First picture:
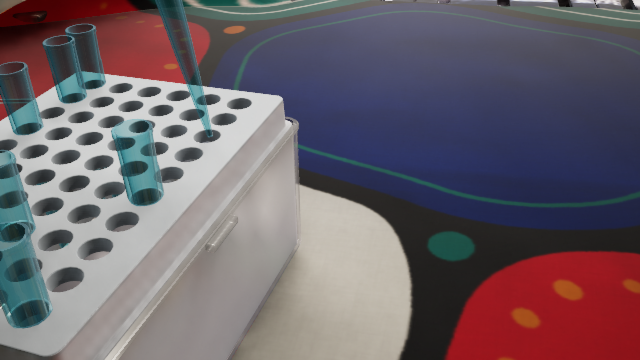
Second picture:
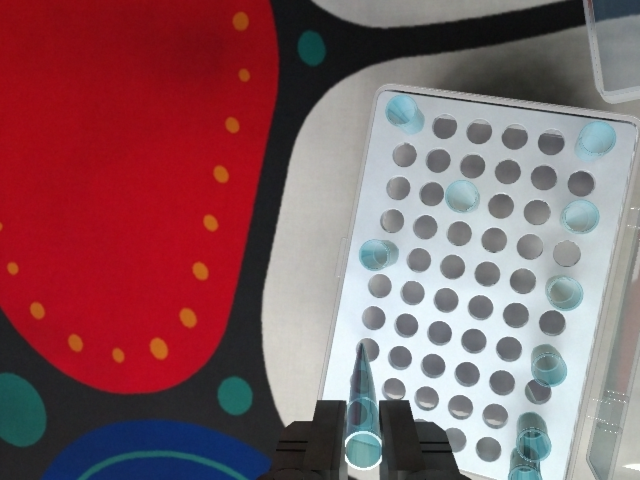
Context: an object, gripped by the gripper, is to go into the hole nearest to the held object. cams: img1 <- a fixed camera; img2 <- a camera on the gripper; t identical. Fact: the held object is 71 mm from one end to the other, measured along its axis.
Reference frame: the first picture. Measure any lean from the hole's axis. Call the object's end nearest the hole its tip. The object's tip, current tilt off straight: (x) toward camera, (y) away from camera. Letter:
x
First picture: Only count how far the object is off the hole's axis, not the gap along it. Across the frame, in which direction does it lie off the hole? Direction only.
right
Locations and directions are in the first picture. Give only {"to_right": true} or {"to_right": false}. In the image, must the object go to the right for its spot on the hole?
{"to_right": false}
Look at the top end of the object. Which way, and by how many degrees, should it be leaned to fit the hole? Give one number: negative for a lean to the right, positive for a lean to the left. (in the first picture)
-9°
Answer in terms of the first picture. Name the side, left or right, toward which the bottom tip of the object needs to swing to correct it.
left
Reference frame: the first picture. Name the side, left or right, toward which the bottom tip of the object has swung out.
right
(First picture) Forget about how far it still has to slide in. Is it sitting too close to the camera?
Yes
